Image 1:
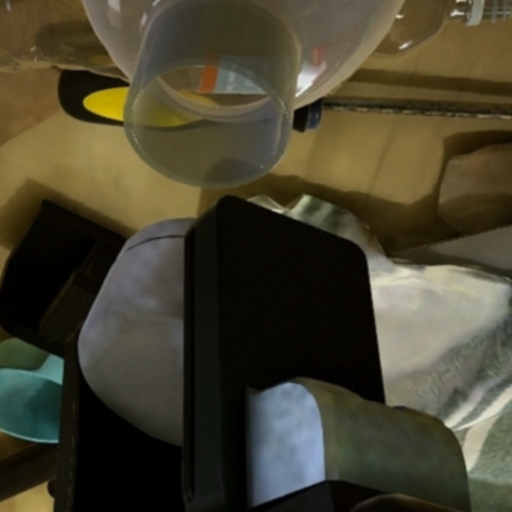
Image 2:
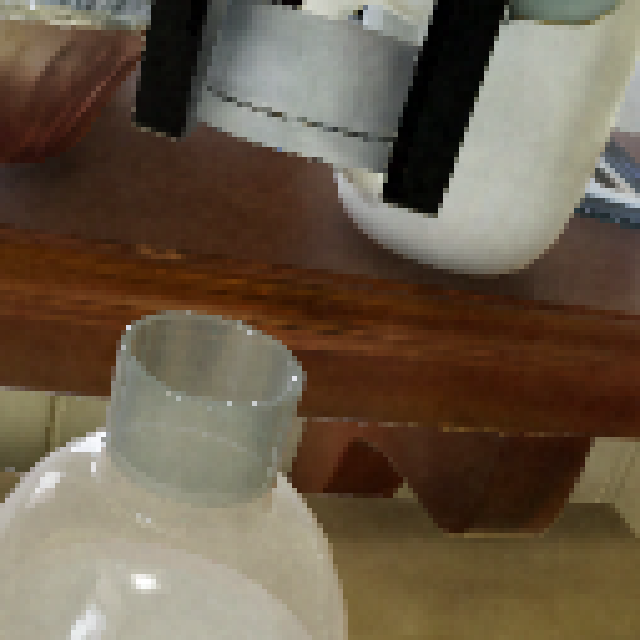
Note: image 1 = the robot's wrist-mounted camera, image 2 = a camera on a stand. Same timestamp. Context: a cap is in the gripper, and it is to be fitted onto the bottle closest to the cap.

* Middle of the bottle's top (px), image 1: x=204, y=128
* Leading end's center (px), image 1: x=212, y=295
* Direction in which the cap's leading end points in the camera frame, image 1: [0.35, -0.66, 0.67]
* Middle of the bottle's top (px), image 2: x=214, y=356
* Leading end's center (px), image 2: x=298, y=142
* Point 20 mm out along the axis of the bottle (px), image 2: x=247, y=223
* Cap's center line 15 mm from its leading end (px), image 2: x=332, y=22
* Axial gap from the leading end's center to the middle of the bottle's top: 33.4 mm
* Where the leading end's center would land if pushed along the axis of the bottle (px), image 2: x=235, y=378
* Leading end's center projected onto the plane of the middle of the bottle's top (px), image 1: x=241, y=124
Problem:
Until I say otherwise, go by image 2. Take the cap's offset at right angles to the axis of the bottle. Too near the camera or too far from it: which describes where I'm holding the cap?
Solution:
Too near the camera.
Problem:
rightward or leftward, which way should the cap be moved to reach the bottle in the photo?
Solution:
leftward
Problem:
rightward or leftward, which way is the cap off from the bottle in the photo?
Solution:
rightward
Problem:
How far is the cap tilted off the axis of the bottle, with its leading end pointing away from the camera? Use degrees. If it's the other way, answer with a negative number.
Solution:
-9.8
